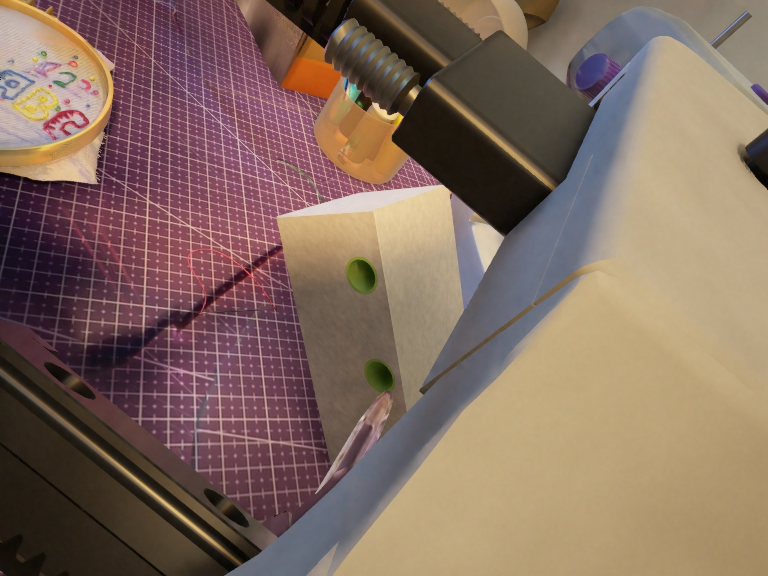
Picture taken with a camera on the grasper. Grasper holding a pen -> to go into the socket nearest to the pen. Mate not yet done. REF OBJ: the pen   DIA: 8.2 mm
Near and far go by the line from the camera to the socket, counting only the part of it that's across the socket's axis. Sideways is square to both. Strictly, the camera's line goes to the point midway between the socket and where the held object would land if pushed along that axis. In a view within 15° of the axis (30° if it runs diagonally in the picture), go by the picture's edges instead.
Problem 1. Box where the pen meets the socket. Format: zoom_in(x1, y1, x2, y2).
zoom_in(330, 320, 460, 450)
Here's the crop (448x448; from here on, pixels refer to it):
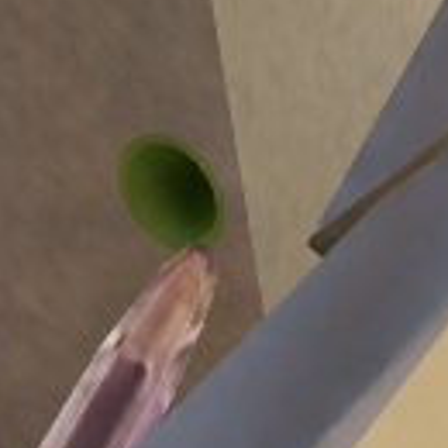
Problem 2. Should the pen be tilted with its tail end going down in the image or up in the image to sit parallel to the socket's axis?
up
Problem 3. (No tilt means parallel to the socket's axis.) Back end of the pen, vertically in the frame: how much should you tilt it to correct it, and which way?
15°, up
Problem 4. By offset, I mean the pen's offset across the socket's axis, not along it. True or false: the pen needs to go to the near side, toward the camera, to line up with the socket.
False
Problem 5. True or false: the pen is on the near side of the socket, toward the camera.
True
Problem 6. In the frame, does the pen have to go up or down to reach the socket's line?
It has to go up in the frame.
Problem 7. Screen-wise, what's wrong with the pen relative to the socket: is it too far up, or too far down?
It's too far down on the screen.
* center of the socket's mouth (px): (170, 193)
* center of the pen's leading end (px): (205, 250)
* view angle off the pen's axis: 47 deg
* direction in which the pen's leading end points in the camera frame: [0.37, -0.48, 0.79]
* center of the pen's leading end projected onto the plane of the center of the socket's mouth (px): (222, 235)
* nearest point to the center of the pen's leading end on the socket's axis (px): (152, 207)
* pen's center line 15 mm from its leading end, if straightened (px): (117, 324)
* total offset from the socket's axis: 7.1 mm
